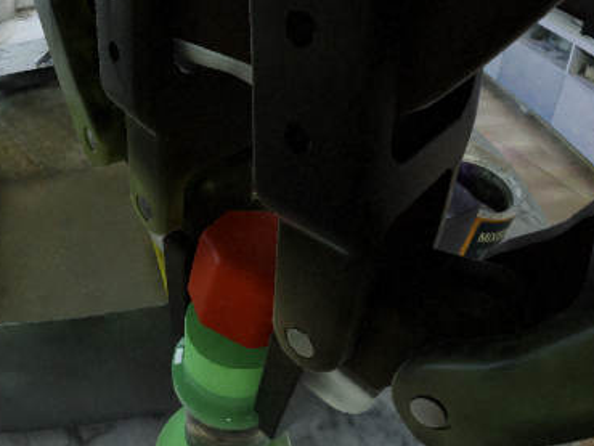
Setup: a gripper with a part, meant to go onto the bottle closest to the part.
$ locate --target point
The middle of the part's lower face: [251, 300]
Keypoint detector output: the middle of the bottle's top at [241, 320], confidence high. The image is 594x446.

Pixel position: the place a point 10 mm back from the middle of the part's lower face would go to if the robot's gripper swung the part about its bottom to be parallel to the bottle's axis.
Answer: [255, 265]
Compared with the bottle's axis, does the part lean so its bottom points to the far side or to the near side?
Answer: Near side
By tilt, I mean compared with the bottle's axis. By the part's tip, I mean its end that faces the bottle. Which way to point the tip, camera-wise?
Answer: Away from the camera.
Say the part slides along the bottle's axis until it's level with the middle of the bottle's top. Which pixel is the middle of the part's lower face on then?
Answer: [249, 312]
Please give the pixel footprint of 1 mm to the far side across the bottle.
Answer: 4.2
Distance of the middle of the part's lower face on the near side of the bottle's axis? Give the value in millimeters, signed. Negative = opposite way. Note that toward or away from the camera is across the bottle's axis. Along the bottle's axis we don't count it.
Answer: -2.1
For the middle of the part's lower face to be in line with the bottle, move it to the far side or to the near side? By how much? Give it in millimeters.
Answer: 2.1 mm to the near side
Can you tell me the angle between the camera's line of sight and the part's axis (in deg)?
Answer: 51.0
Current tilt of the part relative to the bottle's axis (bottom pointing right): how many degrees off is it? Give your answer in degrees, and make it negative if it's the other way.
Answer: -9.8
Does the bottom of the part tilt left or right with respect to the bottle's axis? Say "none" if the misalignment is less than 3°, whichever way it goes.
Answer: Left
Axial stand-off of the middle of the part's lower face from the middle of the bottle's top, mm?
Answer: 3.7 mm
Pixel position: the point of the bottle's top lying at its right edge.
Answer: [299, 325]
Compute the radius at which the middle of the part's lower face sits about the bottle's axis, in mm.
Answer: 2.5
